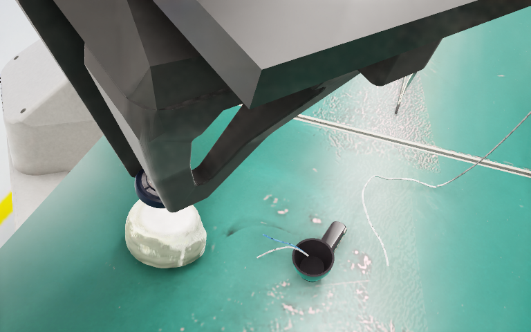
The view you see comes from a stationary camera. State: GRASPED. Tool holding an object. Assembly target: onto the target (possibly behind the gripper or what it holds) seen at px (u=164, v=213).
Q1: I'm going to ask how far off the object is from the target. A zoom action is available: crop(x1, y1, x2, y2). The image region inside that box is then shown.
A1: crop(100, 150, 230, 280)
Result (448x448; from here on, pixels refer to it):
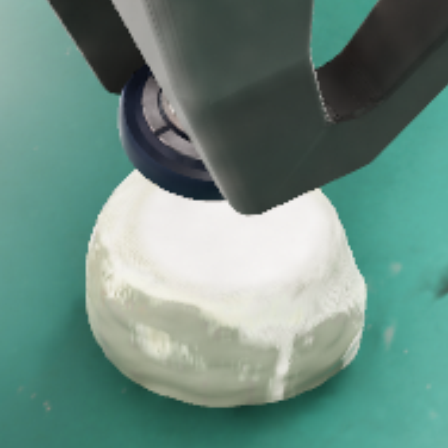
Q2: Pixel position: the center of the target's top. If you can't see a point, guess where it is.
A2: (221, 219)
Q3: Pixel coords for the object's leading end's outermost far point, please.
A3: (211, 61)
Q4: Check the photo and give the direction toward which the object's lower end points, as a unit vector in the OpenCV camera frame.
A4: [-0.27, 0.63, 0.73]
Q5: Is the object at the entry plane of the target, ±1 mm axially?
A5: no
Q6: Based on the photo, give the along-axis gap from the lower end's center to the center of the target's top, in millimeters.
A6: 12
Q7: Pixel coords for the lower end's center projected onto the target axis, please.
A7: (222, 120)
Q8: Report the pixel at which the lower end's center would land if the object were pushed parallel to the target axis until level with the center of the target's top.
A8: (207, 228)
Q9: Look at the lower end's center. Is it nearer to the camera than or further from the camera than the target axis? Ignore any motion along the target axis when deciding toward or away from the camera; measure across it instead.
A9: nearer
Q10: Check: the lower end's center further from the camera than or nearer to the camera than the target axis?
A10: nearer
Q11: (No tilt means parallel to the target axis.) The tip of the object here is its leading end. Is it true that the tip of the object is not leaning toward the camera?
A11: Yes
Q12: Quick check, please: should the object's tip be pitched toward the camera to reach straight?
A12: Yes
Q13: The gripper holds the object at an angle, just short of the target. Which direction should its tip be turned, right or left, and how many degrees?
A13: Right, 7.1 degrees
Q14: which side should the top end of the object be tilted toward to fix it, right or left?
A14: left
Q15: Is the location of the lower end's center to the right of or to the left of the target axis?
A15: left
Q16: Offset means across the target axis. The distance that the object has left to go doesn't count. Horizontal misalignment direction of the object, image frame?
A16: left
